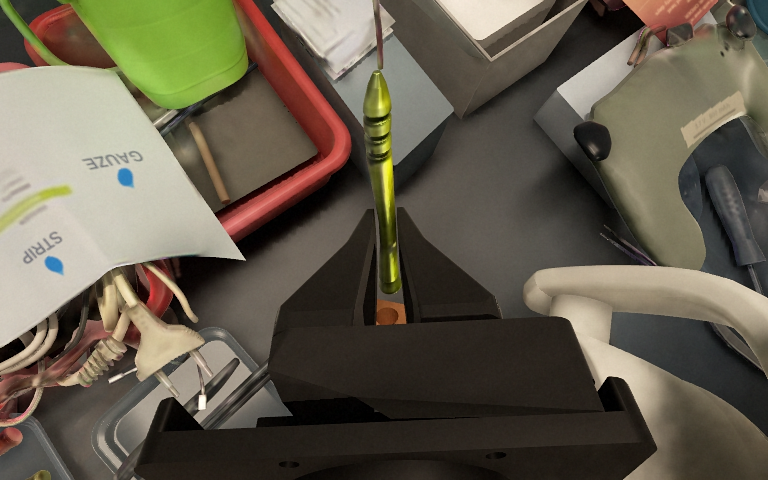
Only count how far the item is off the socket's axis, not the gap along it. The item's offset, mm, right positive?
2.8 mm
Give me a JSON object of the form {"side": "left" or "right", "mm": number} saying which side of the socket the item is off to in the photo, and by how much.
{"side": "right", "mm": 2.8}
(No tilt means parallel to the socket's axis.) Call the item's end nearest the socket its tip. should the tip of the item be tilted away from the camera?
no
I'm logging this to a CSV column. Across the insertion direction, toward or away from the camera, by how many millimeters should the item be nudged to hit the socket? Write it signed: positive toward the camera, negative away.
-1.7
